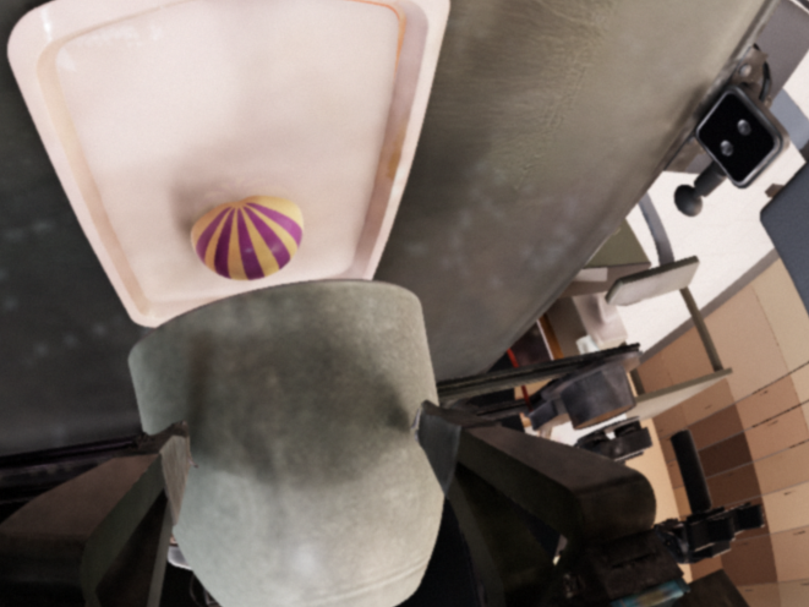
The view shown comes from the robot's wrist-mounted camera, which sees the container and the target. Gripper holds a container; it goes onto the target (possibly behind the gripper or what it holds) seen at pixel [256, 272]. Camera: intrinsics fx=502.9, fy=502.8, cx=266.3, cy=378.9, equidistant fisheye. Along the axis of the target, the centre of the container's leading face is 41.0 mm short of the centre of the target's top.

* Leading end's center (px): x=277, y=338
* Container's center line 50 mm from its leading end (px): x=300, y=455
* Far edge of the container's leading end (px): x=282, y=370
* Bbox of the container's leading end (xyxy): [129, 275, 418, 378]
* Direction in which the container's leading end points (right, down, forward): [-0.18, -0.96, 0.21]
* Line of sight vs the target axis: 56.7°
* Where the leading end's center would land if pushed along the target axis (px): x=261, y=260
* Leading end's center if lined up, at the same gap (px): x=271, y=348
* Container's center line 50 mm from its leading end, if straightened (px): x=300, y=453

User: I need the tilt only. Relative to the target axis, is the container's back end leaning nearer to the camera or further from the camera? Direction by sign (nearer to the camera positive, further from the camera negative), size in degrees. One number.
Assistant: -9.2

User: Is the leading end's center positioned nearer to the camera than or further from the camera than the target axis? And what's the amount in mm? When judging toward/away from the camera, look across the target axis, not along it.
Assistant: Nearer, 8.9 mm

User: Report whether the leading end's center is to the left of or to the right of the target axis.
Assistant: Right

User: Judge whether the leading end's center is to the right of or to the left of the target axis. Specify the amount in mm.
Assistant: Right, 3.3 mm
